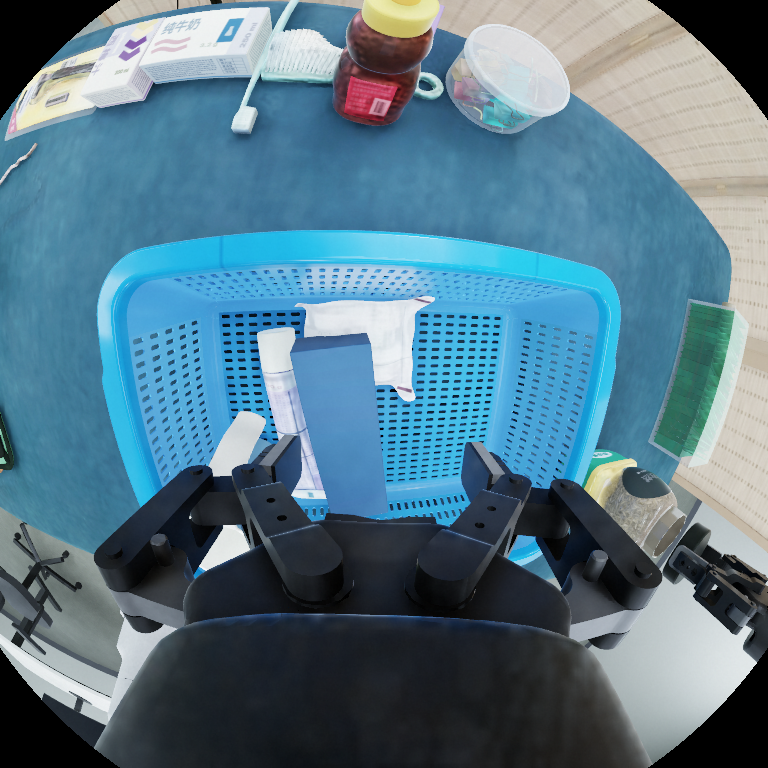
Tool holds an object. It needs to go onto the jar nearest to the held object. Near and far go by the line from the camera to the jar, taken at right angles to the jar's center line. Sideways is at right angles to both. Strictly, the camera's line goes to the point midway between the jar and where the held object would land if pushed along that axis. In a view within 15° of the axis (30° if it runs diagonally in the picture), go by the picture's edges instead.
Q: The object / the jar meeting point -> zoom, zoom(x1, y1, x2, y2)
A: zoom(610, 490, 720, 600)
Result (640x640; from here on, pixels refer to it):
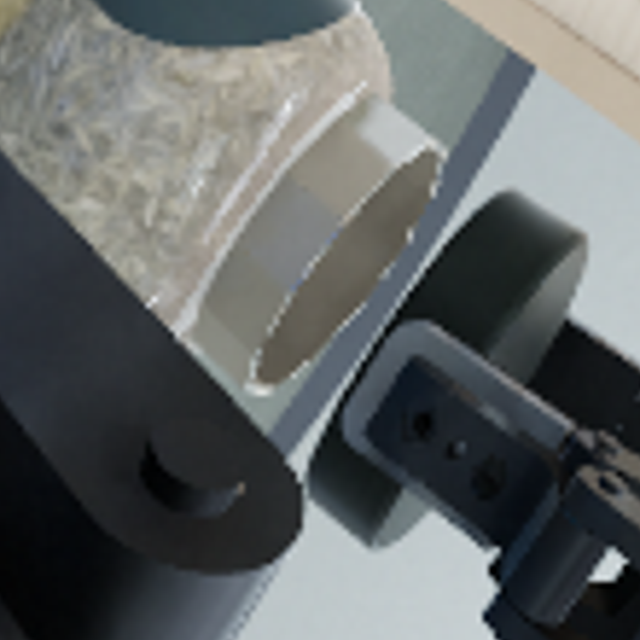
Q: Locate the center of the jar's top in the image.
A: [351, 270]
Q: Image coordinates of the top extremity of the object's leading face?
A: [513, 186]
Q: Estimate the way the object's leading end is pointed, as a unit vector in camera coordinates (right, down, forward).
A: [-0.20, -0.23, 0.95]
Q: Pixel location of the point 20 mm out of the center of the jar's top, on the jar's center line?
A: [421, 333]
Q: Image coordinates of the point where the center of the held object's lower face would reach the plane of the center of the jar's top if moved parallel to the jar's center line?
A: [338, 276]
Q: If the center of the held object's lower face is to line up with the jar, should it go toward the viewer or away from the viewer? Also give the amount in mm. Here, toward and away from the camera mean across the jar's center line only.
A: Hard to tell from this view: probably between 1 mm away and 22 mm away. A closer look or another angle would help.
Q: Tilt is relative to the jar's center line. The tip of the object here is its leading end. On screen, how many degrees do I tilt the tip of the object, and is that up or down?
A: 5°, up
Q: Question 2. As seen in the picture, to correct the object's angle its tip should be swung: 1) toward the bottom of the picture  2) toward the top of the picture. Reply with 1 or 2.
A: 2
